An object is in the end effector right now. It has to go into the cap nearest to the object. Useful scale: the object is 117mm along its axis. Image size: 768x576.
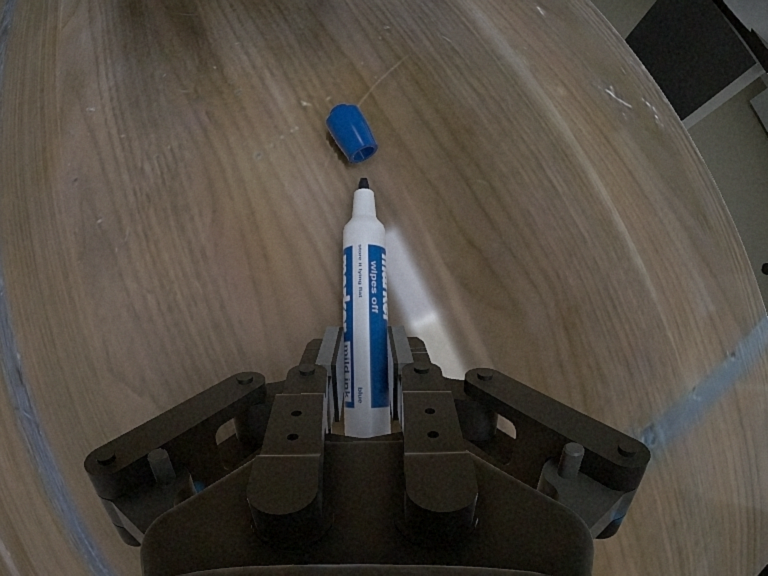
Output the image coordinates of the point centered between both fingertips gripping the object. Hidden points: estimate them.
(365, 355)
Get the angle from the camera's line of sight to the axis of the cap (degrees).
65°
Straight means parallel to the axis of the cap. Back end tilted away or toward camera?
toward
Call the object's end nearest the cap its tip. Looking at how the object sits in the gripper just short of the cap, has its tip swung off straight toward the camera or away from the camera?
Its tip has swung 11° away from the camera.
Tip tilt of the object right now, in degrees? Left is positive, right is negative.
-24°
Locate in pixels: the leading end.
(362, 176)
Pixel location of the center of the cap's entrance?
(363, 153)
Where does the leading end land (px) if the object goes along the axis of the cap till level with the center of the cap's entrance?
(352, 158)
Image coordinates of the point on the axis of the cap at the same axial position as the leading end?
(374, 171)
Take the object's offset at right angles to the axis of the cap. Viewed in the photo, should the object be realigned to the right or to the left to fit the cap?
Right
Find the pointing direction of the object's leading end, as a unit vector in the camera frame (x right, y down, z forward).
[-0.02, -0.97, 0.22]
